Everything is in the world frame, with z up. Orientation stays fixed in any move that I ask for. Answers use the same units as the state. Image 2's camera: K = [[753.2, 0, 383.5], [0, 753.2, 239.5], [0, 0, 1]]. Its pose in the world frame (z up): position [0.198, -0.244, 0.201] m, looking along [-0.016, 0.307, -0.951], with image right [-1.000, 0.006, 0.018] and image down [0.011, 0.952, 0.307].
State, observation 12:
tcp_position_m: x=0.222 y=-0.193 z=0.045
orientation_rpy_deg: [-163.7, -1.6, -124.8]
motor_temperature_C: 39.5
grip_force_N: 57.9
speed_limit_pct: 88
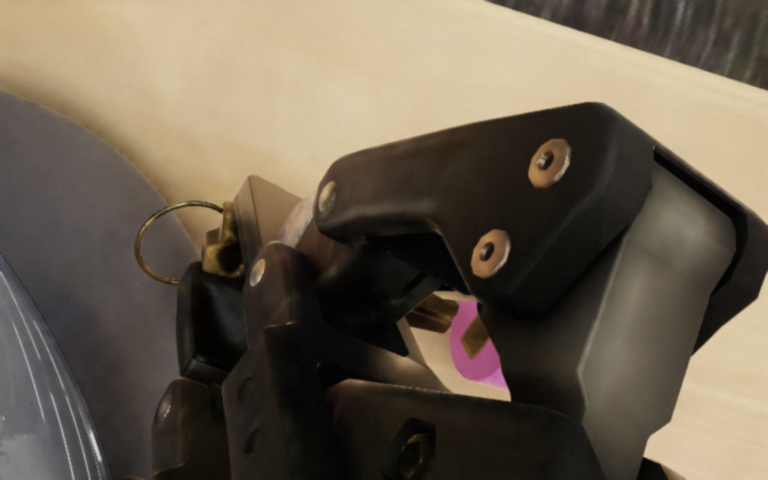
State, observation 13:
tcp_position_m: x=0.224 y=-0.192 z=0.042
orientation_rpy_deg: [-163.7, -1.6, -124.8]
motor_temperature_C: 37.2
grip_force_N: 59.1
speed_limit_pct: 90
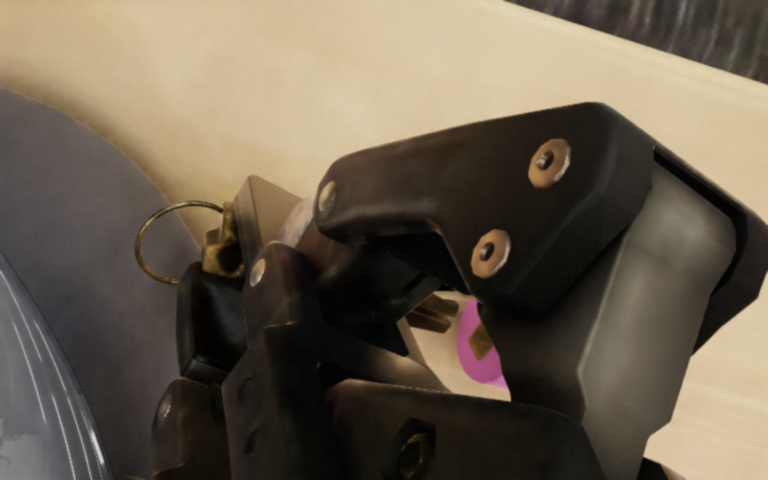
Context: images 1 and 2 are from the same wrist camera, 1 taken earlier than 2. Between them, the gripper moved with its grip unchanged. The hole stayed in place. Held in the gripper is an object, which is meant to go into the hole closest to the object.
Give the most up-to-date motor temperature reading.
37.2 C
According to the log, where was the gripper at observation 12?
x=0.222 y=-0.193 z=0.045
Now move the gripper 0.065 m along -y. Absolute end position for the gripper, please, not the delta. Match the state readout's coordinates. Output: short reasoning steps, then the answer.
Now at x=0.224 y=-0.192 z=0.042
Move by x=0.000 y=-0.065 z=0.000
x: 0.224 + 0.000 = 0.224
y: -0.192 - 0.065 = -0.257
z: 0.042 + 0.000 = 0.042
=> x=0.224 y=-0.257 z=0.042
